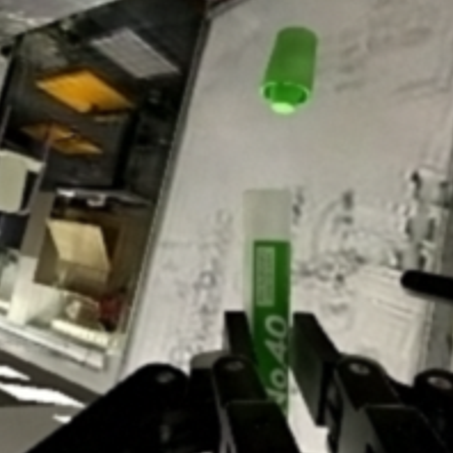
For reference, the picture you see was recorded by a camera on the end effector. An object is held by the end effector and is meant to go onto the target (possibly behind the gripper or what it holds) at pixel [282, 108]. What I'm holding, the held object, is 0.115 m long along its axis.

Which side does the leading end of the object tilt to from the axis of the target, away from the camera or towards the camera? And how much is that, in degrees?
5° towards

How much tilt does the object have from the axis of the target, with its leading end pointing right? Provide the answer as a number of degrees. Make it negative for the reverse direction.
-11

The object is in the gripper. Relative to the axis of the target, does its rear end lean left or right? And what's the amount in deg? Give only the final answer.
11° right
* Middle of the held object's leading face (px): [267, 192]
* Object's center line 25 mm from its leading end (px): [266, 260]
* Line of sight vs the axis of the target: 65°
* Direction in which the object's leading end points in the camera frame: [0.02, -1.00, 0.06]
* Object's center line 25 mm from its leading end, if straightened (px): [253, 258]
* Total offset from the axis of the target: 2.6 mm
